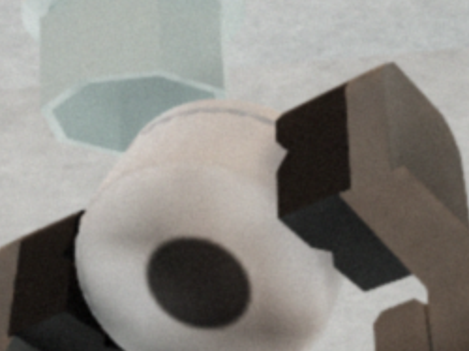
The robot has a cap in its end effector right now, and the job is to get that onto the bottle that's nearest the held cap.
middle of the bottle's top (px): (139,116)
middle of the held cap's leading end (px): (237,209)
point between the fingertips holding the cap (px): (215,177)
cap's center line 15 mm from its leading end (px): (203,272)
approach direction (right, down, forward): [-0.06, -0.92, 0.39]
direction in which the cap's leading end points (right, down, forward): [0.26, -0.48, 0.84]
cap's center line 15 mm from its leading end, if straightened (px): (244,322)
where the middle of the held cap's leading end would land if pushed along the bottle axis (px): (229,101)

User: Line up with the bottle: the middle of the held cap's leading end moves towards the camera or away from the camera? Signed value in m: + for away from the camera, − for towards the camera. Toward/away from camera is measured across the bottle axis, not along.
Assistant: +0.0032

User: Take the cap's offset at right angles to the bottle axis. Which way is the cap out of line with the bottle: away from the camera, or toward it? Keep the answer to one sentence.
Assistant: It is out of line toward the camera.

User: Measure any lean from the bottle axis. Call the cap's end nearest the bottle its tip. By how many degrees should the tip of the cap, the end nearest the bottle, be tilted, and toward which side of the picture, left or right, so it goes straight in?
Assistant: 18° to the left

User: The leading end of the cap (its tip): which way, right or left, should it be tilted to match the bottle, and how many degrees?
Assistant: Left, 18°

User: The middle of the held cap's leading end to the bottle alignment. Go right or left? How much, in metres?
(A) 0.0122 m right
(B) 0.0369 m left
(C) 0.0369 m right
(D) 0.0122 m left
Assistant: D

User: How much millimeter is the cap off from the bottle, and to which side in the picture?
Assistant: 12.2 mm to the right

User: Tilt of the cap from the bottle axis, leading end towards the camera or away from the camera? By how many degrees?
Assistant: away, 37 deg
